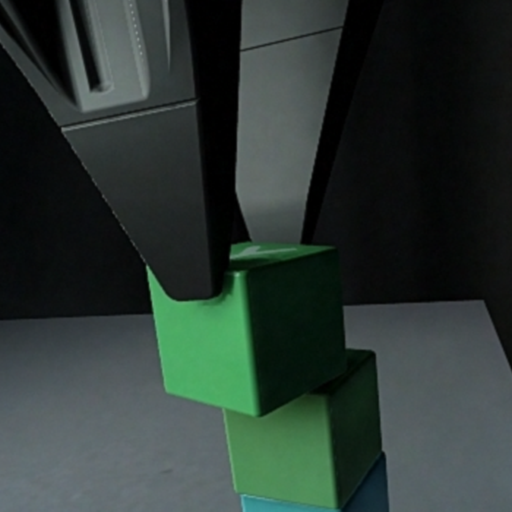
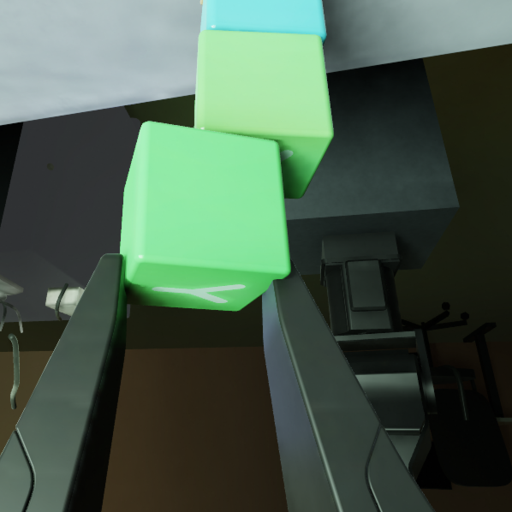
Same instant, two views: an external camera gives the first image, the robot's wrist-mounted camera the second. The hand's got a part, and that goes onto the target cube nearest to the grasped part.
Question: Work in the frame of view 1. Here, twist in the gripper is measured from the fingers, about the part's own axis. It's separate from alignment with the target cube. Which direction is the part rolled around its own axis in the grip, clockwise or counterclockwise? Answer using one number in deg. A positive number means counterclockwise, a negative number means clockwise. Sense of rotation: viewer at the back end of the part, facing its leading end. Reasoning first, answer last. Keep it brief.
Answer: Across its leading end, its midline runs from (208, 406) to (302, 361)
Square in the fingers, that would run from (220, 409) to (291, 360)
So it's rolled about 13° clockwise
So: -13
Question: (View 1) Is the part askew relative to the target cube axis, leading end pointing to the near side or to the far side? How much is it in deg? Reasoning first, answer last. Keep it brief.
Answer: Leading end at (259, 382)
20 mm back along its center line: (250, 296)
If it were straight, that would be at (249, 296)
The difference has a component of 0.5 px to the far side
At about 1.11 px/mm, that's 0.5 / 1.11 = 0.5 mm
Its back end leans asin(0.5 / 20) = 1° that way, so its leading end points to the near side
So: 1° to the near side
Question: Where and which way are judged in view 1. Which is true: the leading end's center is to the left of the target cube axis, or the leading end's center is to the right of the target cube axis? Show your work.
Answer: Leading end at (259, 382), target cube at (301, 365)
Gap along the axis ≈ 1.4 mm
Pushed straight on, it lands at (260, 388)
Its miss has a component of 43.3 px left
Scale that way ≈ 4.33 px/mm
Offset = 43.3 / 4.33 = 10.0 mm
So: left
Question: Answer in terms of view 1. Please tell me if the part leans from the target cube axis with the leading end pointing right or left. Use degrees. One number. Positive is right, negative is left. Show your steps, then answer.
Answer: Leading end at (259, 382)
20 mm back along its center line: (250, 296)
If it were straight, that would be at (249, 296)
The difference has a component of 1.4 px right
At about 4.77 px/mm, that's 1.4 / 4.77 = 0.3 mm
Its back end leans asin(0.3 / 20) = 1° that way, so its leading end points left
So: -1
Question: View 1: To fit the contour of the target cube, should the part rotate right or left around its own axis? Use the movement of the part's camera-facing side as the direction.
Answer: right
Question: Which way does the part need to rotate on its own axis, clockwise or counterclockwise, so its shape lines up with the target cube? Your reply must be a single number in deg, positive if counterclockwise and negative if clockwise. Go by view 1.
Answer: +13
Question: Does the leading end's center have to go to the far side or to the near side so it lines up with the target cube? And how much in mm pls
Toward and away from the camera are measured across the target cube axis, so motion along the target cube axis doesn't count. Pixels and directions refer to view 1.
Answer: 10.6 mm to the far side
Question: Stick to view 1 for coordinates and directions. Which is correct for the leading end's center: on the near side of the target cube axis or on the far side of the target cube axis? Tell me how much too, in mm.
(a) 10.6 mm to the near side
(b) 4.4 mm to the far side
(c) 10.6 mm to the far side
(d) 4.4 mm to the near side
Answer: a
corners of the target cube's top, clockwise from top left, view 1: (215, 384), (279, 342), (378, 348), (329, 395)
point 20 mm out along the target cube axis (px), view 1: (293, 287)
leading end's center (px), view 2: (195, 166)
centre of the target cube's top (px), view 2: (256, 169)
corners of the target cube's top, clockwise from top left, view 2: (196, 129), (337, 135), (302, 200), (191, 197)
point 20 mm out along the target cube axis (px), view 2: (259, 248)
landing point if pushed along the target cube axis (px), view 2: (195, 160)
